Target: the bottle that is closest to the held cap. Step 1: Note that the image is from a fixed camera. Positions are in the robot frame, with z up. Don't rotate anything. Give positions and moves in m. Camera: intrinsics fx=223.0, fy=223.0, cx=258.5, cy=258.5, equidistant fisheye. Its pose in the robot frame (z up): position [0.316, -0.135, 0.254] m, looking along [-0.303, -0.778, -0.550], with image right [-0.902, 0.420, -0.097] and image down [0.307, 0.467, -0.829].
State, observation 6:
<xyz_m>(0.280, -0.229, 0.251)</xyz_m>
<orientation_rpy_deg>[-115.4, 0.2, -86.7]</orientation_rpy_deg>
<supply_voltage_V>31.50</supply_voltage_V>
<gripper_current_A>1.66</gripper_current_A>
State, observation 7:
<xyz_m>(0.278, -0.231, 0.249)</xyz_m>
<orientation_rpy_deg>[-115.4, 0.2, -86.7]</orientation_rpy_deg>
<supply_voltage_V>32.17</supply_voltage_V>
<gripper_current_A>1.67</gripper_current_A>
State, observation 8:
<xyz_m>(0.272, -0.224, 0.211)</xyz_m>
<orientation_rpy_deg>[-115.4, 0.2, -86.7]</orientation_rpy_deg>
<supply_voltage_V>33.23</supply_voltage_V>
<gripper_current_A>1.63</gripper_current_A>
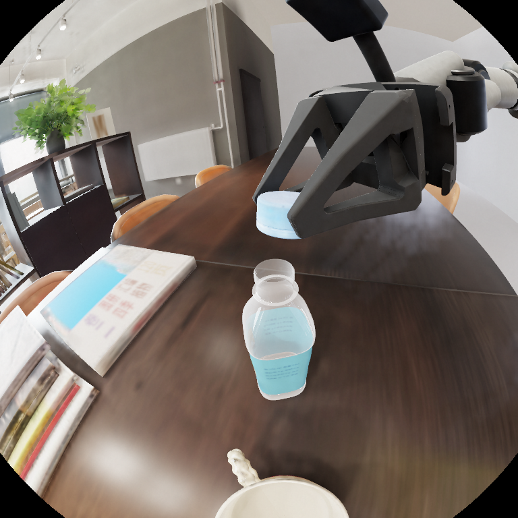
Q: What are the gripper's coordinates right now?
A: (0.272, -0.224, 0.211)
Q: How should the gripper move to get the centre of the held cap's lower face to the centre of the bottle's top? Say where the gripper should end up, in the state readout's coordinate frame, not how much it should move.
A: (0.274, -0.240, 0.174)
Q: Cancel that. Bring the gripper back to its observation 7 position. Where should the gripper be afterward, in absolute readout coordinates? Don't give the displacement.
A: (0.278, -0.231, 0.249)
